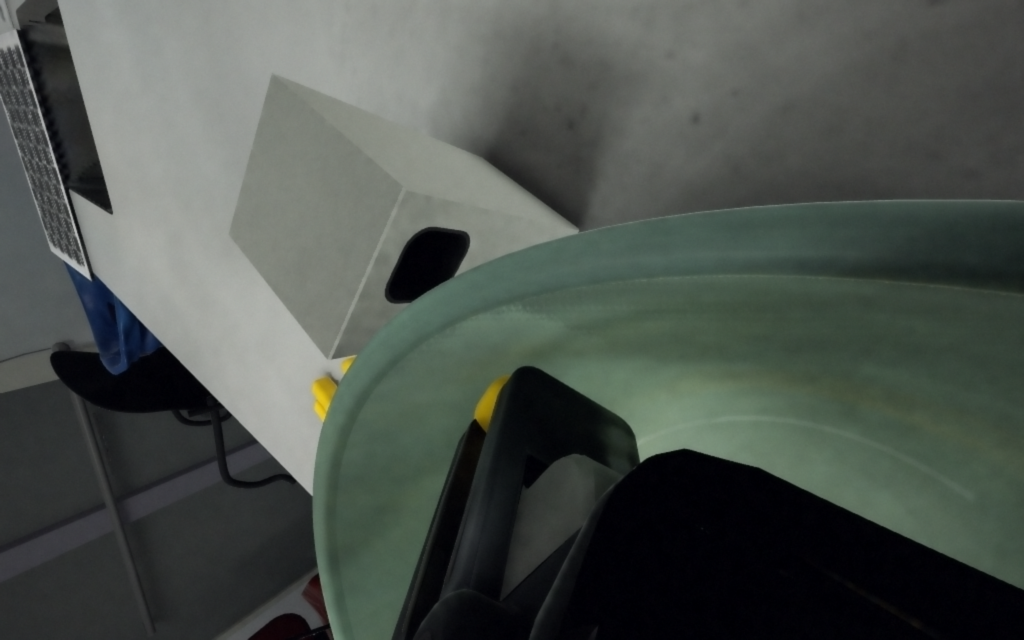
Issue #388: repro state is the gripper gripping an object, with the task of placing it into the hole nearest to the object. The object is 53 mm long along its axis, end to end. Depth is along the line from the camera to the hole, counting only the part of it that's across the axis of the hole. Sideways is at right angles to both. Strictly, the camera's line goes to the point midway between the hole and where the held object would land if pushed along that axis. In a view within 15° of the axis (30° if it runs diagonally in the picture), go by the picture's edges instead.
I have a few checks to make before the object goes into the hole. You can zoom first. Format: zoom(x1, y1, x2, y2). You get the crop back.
zoom(240, 110, 550, 420)
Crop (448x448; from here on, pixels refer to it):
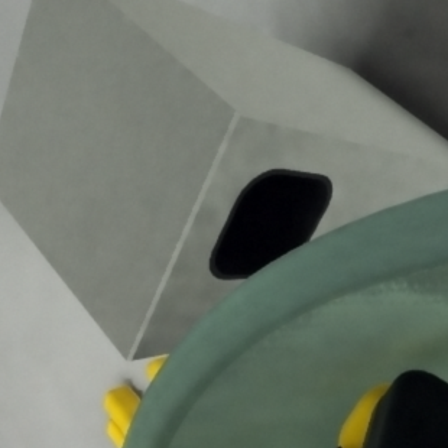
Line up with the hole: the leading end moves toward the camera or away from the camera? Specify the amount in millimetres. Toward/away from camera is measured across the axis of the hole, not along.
Away, 1.9 mm
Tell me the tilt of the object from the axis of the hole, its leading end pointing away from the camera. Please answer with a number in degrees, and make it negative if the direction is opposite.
7.1
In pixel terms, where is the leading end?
[373, 403]
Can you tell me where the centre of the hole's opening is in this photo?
[274, 227]
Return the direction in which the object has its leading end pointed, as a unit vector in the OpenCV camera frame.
[-0.60, -0.63, 0.49]
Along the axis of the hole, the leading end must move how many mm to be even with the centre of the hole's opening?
29.8 mm
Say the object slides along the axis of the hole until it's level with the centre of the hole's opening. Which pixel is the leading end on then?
[231, 258]
